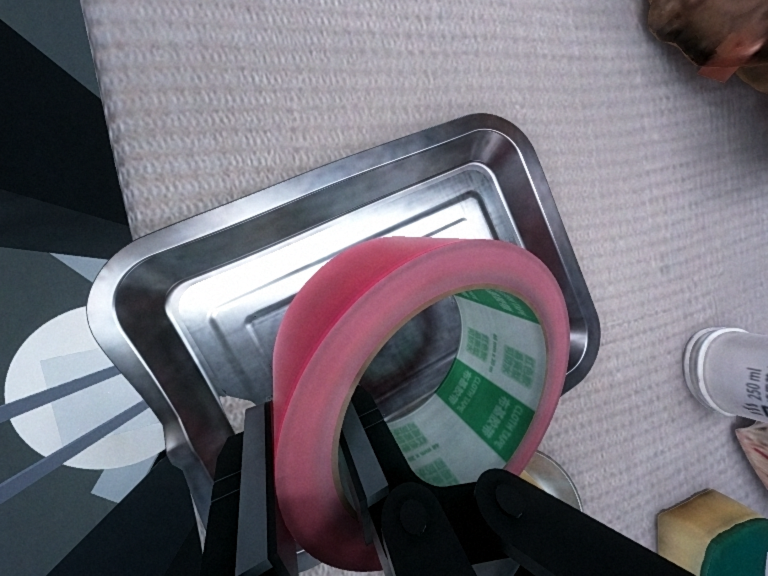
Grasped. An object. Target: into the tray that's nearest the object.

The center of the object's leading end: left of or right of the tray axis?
left
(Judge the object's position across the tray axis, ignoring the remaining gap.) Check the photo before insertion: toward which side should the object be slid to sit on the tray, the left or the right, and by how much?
The right, 8.9 mm
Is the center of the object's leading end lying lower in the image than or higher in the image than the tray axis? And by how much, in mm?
7.5 mm lower
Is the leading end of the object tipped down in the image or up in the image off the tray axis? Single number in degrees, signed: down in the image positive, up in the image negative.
-12
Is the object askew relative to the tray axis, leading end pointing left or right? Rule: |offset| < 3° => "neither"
left
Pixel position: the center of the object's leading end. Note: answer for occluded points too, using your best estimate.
[395, 349]
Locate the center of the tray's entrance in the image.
[399, 323]
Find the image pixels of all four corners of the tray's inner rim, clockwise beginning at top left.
[96, 279], [507, 119], [598, 352], [268, 571]
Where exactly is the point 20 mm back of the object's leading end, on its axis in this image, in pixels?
[419, 372]
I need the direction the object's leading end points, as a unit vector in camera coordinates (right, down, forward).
[-0.42, -0.21, 0.88]
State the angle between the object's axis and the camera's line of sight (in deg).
38
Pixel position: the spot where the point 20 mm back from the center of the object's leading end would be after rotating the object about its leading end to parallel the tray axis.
[408, 363]
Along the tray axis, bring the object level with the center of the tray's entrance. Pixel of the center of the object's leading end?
[384, 337]
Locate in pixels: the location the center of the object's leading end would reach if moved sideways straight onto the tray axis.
[413, 332]
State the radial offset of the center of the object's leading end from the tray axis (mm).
11.7
